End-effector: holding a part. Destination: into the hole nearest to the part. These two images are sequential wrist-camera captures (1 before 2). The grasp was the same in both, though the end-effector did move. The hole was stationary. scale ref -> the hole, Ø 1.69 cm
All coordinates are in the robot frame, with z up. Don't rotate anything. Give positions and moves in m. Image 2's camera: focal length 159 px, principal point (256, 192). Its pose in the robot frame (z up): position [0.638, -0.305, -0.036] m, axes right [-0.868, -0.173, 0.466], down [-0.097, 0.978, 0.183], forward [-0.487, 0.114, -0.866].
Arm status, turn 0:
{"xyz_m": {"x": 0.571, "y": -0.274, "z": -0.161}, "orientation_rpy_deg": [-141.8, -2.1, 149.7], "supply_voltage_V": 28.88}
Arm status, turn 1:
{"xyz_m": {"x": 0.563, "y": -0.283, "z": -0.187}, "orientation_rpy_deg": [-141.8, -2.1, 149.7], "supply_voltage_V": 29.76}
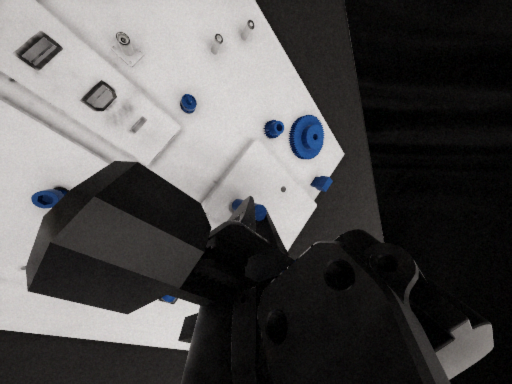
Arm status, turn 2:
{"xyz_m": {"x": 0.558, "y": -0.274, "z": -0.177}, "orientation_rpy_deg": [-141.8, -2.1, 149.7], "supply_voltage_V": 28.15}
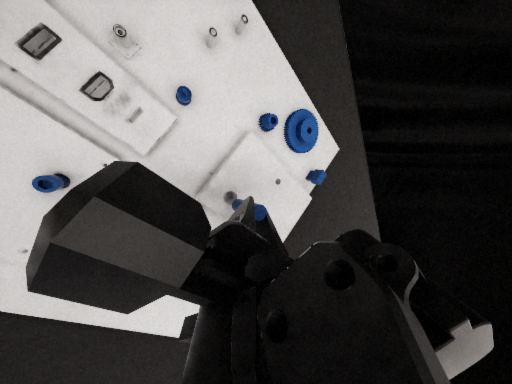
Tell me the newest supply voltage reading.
28.15 V
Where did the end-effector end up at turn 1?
{"x": 0.563, "y": -0.283, "z": -0.187}
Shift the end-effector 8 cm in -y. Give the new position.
{"x": 0.558, "y": -0.354, "z": -0.177}
